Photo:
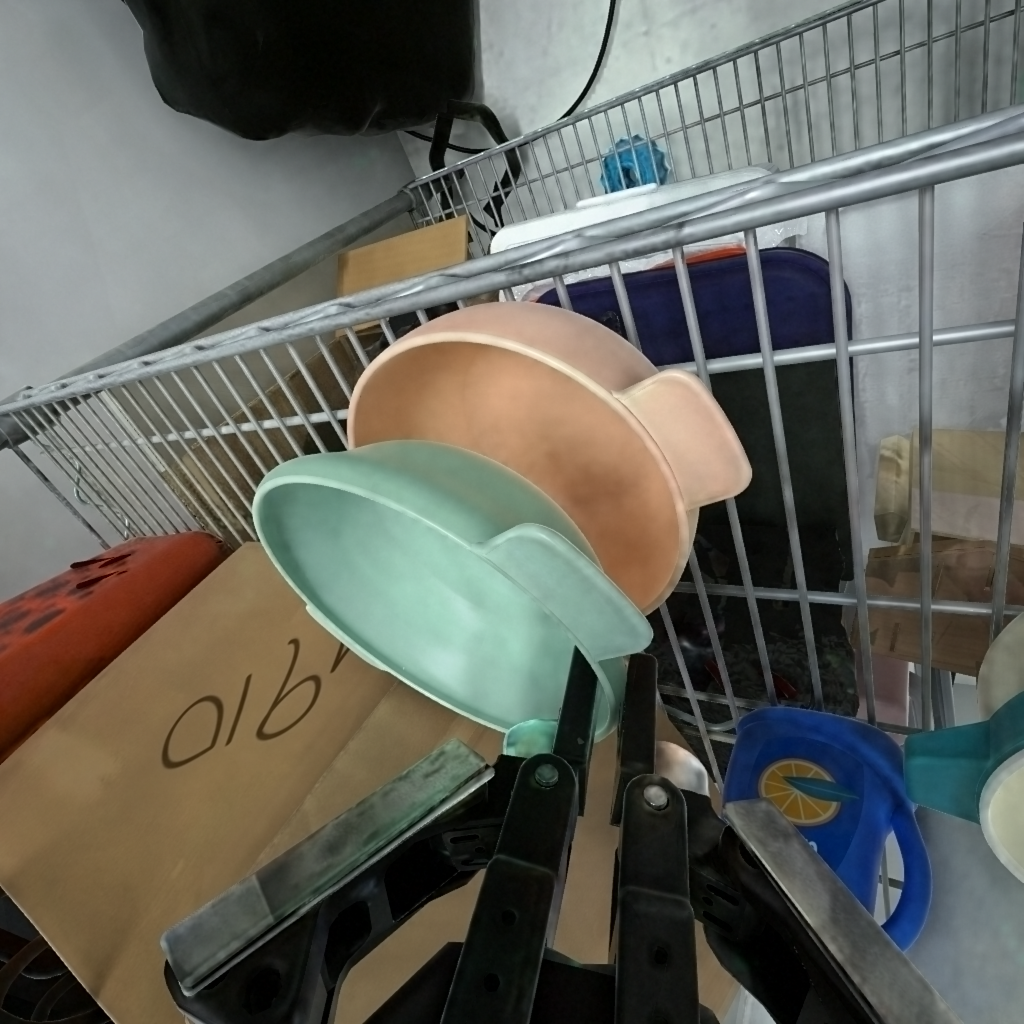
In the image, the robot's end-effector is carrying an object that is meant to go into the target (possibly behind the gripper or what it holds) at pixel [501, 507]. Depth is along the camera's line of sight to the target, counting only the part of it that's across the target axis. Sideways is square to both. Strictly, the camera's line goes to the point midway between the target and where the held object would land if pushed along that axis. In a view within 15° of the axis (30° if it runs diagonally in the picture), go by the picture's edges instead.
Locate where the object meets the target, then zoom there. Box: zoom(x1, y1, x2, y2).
zoom(210, 170, 760, 720)
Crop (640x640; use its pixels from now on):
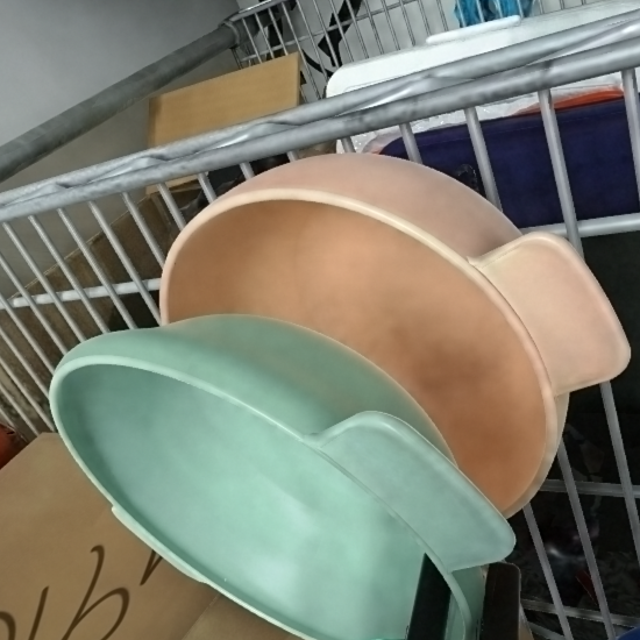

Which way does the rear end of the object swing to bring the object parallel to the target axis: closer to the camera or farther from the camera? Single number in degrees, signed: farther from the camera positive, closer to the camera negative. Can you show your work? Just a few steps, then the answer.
Leading end at [322, 424]
30 mm back along its center line: [264, 509]
If it were straight, that would be at [266, 503]
The difference has a component of 7.9 px farther from the camera
At about 1.97 px/mm, that's 7.9 / 1.97 = 4.0 mm
Its rear end leans asin(4.0 / 30) = 8° that way, so its leading end points closer to the camera
Answer: -8

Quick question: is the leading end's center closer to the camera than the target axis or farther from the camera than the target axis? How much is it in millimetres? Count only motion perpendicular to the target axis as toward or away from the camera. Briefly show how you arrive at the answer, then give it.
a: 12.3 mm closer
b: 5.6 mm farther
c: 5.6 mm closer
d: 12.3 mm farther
Leading end at [322, 424], target at [339, 393]
Gap along the axis ≈ 8.2 mm
Pushed straight in, it lands at [335, 405]
Its miss has a component of 12.5 px farther from the camera
Scale that way ≈ 2.25 px/mm
Offset = 12.5 / 2.25 = 5.6 mm
Answer: b

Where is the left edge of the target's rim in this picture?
[169, 271]

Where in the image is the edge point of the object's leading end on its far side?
[286, 473]

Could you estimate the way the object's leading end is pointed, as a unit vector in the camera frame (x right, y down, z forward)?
[0.47, -0.70, 0.53]

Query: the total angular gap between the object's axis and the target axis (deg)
8
